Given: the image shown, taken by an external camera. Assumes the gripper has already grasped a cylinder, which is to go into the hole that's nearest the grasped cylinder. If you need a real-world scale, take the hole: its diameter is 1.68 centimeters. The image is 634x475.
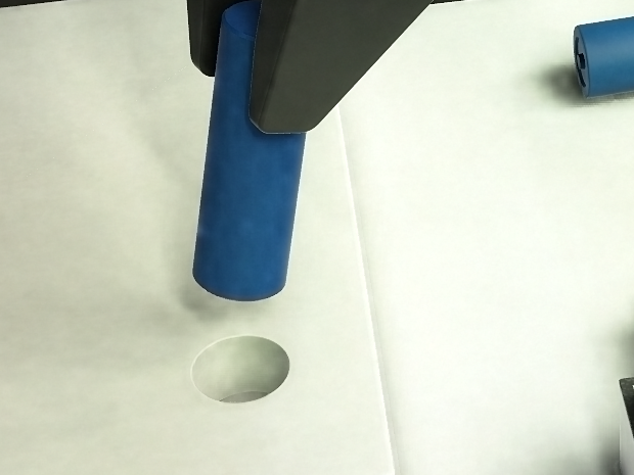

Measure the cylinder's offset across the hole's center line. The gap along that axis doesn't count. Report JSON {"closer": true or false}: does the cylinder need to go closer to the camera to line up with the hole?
{"closer": true}

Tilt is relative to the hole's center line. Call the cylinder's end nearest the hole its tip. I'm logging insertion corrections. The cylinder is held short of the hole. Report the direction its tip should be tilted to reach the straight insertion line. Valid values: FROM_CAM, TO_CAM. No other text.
FROM_CAM

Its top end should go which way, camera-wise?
Toward the camera.

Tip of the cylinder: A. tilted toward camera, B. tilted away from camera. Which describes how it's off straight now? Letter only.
A

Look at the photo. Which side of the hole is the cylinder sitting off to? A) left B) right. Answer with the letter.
B

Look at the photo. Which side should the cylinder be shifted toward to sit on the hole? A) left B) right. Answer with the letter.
A

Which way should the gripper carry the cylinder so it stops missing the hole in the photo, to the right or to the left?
It should carry it to the left.

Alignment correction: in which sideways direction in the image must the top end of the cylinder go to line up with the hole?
Left
